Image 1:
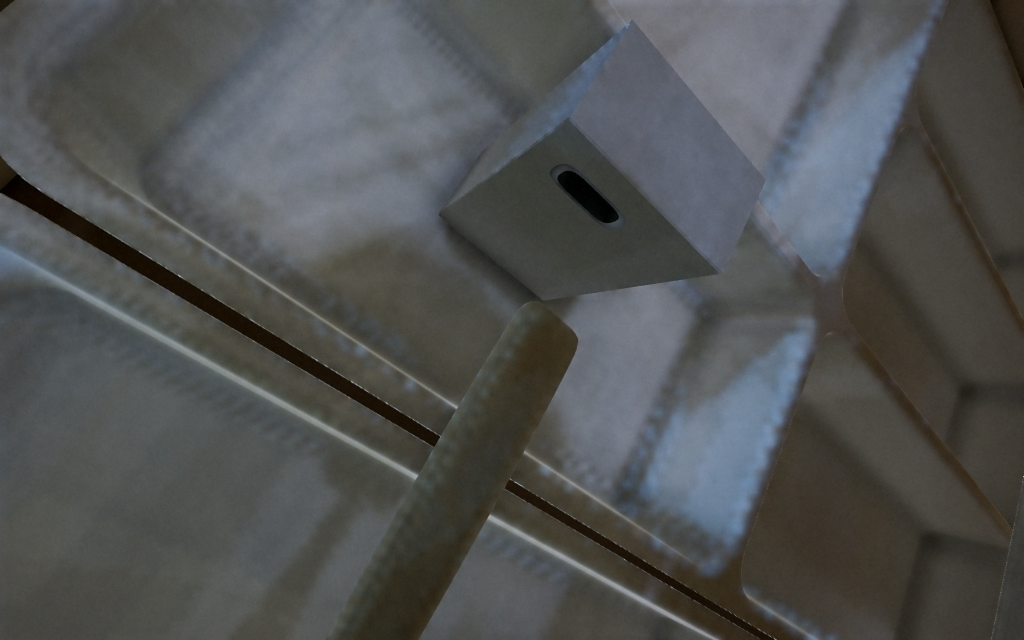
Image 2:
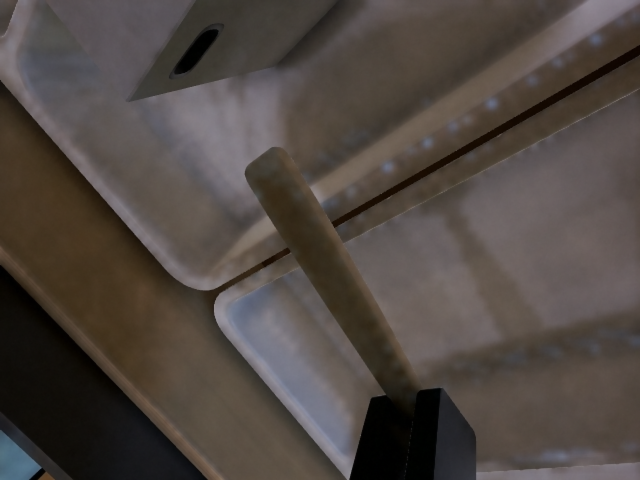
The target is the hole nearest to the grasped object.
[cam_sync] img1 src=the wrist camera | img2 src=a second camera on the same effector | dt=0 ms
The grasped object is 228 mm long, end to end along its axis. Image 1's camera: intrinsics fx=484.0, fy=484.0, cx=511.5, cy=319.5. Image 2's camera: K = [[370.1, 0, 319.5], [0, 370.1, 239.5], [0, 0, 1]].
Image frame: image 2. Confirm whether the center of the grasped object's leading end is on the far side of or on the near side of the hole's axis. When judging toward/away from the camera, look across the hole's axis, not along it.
near side
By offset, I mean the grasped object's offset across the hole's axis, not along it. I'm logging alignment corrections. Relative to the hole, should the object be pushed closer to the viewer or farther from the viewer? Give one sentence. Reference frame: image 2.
It should be pushed farther from the viewer.
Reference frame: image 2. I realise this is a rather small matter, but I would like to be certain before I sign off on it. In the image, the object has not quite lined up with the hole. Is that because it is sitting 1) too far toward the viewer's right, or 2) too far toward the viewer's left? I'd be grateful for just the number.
2
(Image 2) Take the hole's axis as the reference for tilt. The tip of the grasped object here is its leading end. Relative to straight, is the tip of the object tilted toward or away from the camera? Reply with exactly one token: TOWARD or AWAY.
AWAY
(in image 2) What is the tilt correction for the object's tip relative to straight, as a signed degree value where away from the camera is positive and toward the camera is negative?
-2.2°
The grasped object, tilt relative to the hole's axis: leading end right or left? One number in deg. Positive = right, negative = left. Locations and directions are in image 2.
5.0
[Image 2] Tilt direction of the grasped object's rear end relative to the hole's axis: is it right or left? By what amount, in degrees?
left, 5.0°
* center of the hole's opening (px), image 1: [588, 198]
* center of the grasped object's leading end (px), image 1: [555, 317]
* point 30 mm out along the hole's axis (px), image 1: [525, 304]
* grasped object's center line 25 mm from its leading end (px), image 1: [491, 428]
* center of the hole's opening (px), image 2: [195, 52]
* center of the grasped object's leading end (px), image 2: [260, 156]
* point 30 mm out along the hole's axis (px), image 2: [266, 148]
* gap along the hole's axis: 31.3 mm
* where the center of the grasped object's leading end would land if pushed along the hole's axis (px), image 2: [179, 46]
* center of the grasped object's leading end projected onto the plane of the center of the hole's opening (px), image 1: [622, 197]
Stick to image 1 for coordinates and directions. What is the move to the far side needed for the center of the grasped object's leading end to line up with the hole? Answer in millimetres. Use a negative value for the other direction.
6.5
